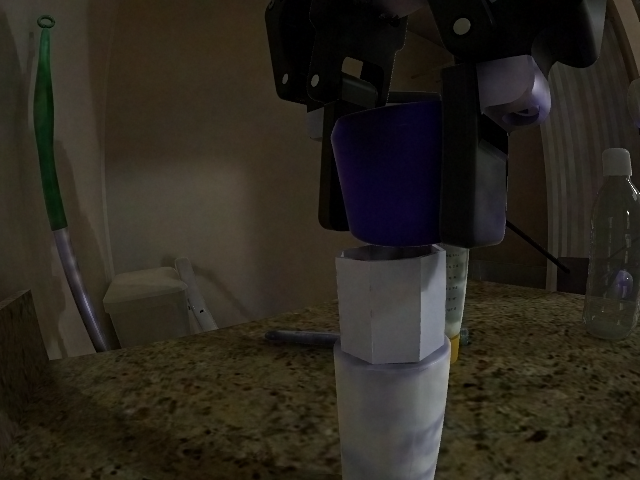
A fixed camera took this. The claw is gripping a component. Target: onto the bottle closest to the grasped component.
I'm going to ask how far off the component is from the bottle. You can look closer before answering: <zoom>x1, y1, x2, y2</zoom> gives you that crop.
<zoom>280, 50, 600, 370</zoom>
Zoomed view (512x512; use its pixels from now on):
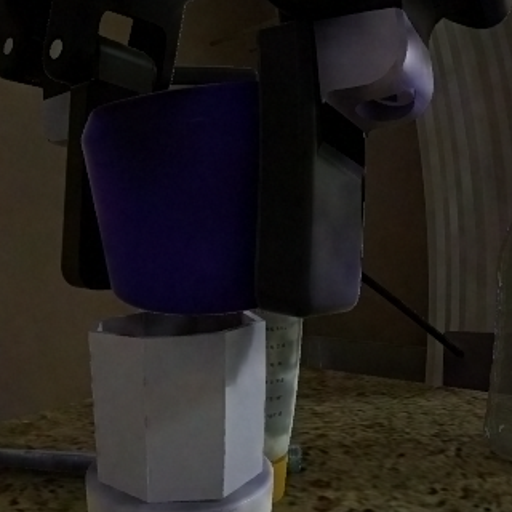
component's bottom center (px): (218, 279)
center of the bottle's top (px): (174, 320)
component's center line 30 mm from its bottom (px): (191, 100)
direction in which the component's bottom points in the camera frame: [0.20, 0.93, 0.31]
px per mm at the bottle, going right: 5.7
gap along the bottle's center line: 6.7 mm
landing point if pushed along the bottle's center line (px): (219, 319)

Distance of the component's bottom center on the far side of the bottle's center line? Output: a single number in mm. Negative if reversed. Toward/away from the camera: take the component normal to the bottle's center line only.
-0.7

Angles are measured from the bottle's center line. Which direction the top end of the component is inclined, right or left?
It is inclined to the left.

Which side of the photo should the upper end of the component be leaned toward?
The right.

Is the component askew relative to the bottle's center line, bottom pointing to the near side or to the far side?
far side
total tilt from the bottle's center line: 14°
